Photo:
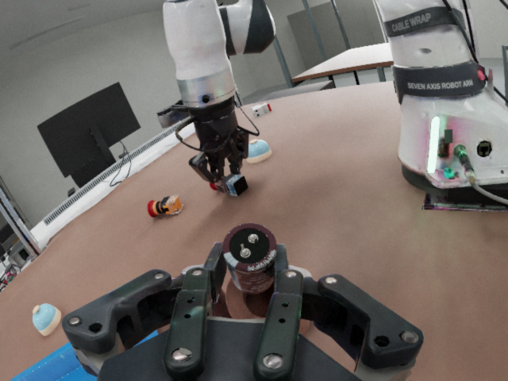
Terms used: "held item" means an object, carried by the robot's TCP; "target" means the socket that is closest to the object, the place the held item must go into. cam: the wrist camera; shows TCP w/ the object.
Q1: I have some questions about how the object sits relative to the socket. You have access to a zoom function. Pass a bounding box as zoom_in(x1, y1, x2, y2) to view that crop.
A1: zoom_in(160, 190, 320, 350)
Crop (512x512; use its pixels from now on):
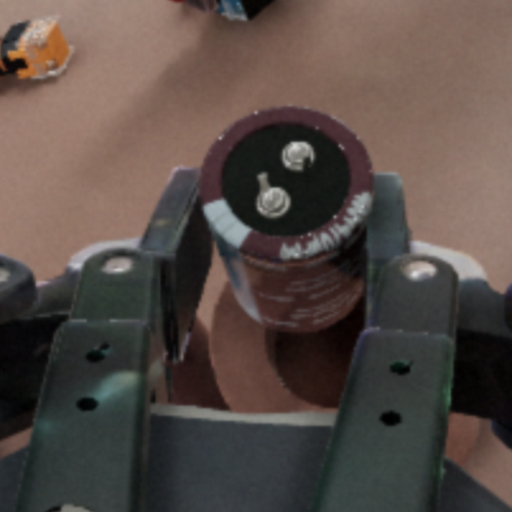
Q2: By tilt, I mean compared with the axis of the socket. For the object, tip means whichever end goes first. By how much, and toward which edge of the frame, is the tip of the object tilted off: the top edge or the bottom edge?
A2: 9.5° toward the bottom edge
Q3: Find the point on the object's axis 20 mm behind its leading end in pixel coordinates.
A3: (293, 234)
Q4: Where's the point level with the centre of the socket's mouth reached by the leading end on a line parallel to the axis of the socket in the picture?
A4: (299, 273)
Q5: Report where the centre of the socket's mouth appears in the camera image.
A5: (337, 338)
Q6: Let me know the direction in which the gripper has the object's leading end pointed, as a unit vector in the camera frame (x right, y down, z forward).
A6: [0.05, 0.64, 0.77]
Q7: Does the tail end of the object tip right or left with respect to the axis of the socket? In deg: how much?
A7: 0.5° left
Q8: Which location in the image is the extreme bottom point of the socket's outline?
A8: (338, 408)
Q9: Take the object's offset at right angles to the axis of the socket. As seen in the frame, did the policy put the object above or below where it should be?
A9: Above
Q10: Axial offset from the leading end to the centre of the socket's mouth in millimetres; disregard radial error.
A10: Unclear from nearly end-on: about 0 to 12 mm. A look from the side would settle it.
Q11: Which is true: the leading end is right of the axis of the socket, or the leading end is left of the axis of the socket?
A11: Left
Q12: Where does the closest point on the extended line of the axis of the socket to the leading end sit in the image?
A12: (337, 335)
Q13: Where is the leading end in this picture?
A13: (298, 269)
